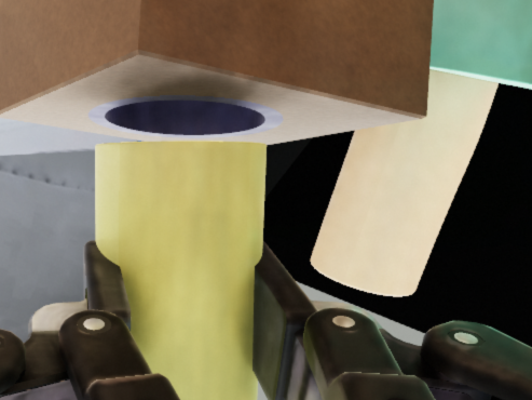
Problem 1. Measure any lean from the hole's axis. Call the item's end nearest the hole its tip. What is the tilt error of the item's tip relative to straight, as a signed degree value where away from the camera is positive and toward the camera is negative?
-8°
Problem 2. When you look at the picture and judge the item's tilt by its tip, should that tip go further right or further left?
The tip should go further right.
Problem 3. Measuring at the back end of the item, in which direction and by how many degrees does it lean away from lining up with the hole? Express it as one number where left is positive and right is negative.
-2°
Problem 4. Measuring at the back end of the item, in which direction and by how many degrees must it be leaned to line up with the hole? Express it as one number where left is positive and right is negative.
+2°
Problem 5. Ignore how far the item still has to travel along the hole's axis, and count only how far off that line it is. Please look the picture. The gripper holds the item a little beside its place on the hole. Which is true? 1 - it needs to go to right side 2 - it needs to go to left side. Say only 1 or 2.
1
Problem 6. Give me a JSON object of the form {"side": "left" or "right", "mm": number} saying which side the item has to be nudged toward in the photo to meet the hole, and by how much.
{"side": "right", "mm": 0.8}
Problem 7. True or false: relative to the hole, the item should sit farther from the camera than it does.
True
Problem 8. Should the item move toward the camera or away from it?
away
